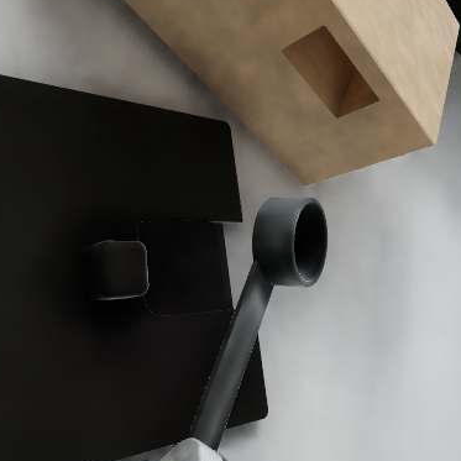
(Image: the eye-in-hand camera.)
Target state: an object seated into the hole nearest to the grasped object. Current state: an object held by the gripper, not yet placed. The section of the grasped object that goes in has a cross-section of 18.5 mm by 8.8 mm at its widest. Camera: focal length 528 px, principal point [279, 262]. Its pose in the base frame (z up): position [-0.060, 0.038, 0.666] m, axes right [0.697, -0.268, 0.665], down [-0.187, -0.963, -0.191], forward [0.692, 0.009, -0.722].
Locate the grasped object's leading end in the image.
[303, 205]

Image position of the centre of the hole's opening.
[331, 75]

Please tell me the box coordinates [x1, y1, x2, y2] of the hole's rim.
[280, 24, 380, 118]

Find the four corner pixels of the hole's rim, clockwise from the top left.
[280, 50], [324, 24], [380, 100], [336, 118]

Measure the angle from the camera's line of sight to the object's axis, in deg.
55°

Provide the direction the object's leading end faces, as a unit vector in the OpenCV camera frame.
[0.28, -0.83, 0.47]

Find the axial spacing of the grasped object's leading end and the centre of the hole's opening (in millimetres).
32 mm

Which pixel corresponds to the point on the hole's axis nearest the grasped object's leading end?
[293, 179]

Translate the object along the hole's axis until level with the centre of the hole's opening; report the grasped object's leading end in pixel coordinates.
[338, 104]

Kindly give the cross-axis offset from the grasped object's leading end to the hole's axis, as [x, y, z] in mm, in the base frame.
[-5.4, 5.2, 4.0]

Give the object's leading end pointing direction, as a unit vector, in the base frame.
[0.68, 0.73, 0.01]

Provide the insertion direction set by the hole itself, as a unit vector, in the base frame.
[0.69, 0.72, 0.00]

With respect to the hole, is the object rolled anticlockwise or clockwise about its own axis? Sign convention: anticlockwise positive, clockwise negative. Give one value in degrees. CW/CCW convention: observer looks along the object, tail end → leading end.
-20

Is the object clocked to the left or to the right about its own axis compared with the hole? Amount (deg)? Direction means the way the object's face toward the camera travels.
Right, 20°

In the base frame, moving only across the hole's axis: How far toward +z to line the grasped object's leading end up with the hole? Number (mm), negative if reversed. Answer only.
4

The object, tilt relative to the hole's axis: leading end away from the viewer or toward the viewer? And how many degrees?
Toward, 1°

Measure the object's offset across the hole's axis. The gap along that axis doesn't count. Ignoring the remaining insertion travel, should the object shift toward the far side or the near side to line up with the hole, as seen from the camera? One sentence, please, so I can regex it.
It should shift toward the near side.

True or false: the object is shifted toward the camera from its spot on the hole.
False

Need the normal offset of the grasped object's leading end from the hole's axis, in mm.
9 mm
